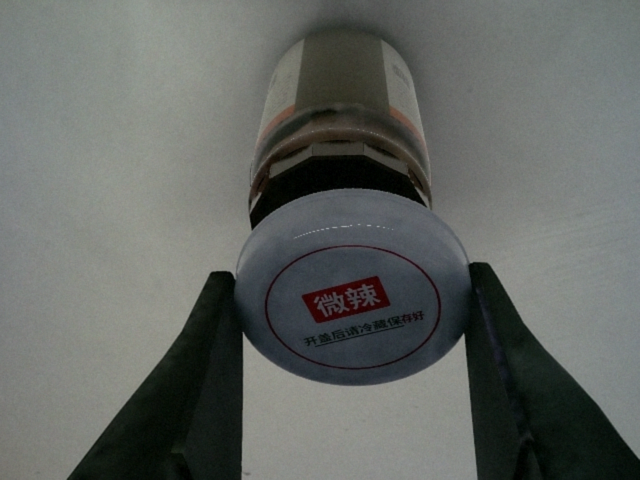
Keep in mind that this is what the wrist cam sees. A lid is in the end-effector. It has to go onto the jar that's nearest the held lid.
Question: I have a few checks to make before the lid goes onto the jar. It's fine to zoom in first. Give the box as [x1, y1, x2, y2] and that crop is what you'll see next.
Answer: [170, 50, 520, 400]
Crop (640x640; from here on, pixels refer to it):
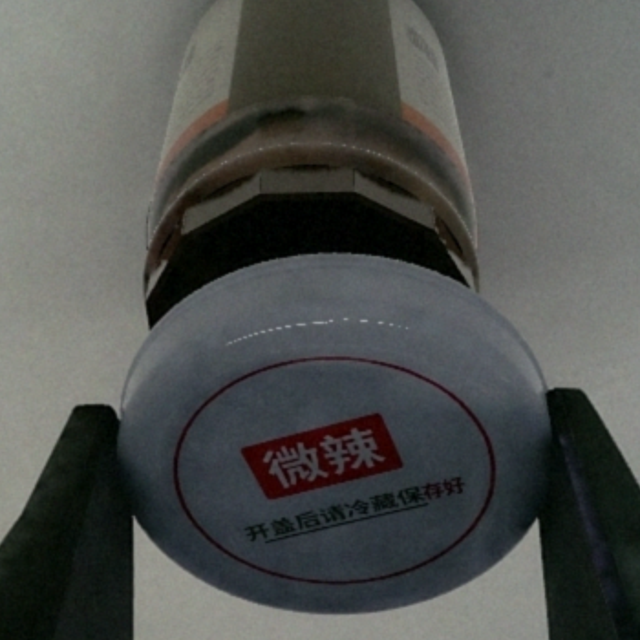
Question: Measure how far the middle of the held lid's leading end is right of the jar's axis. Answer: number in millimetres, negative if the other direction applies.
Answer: 3.4
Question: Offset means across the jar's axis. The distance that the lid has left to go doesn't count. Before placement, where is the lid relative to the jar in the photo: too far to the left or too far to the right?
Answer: It's too far to the right.
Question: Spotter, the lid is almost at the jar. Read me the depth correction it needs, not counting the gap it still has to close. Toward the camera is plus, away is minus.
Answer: -2.5 mm
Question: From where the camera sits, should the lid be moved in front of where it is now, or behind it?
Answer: behind
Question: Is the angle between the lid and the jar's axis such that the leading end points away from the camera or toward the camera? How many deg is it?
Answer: Toward, 1°
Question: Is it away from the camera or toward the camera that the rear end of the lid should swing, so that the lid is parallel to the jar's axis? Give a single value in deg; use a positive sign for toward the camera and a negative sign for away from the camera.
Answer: 1
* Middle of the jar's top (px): [310, 334]
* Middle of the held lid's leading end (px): [333, 427]
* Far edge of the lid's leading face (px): [333, 566]
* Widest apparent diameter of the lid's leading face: 427 px
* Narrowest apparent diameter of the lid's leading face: 314 px
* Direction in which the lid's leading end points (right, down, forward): [0.04, -0.63, 0.78]
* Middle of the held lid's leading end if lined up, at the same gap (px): [310, 440]
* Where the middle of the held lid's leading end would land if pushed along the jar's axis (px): [331, 322]
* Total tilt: 2°
